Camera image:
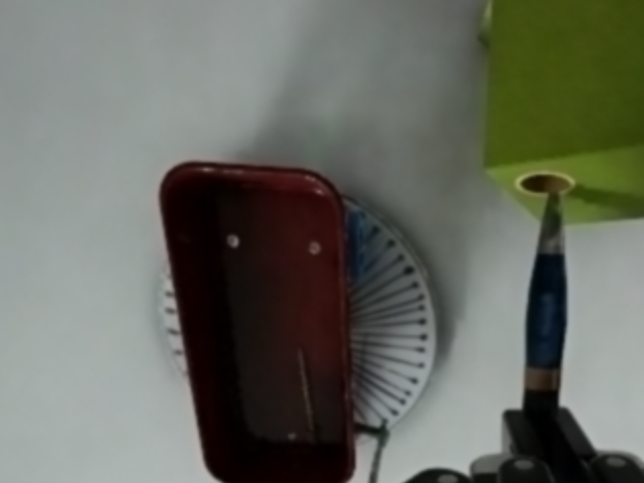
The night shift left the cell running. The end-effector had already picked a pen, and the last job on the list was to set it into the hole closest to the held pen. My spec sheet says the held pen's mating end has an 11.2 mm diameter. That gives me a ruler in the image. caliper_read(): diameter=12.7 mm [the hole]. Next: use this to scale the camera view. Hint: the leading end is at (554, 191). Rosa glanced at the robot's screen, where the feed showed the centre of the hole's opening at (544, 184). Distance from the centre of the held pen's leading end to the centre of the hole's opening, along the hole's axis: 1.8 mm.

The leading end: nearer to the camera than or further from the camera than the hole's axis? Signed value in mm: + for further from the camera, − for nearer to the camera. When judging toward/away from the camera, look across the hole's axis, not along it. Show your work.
Leading end at (554, 191), hole at (544, 184)
Gap along the axis ≈ 1.8 mm
Pushed straight in, it lands at (554, 183)
Its miss has a component of 0.6 px nearer to the camera
Scale that way ≈ 1.53 px/mm
Offset = 0.6 / 1.53 = 0.4 mm
Final answer: -0.4
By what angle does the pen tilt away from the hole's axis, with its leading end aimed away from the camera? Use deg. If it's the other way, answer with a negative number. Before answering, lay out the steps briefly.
If it were straight, the pen would be seen about 70° from end-on
It's seen about 85° from end-on
Its back end leans 85 - 70 = 15° further from the camera, so its leading end points nearer to the camera
Final answer: -15
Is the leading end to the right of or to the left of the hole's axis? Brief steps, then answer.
Leading end at (554, 191), hole at (544, 184)
Gap along the axis ≈ 1.8 mm
Pushed straight in, it lands at (554, 183)
Its miss has a component of 9.9 px to the right
Scale that way ≈ 3.94 px/mm
Offset = 9.9 / 3.94 = 2.5 mm
Final answer: right
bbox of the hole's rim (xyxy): [520, 174, 569, 193]
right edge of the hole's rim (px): (570, 184)
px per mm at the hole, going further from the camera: 1.5
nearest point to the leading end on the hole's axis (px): (544, 191)
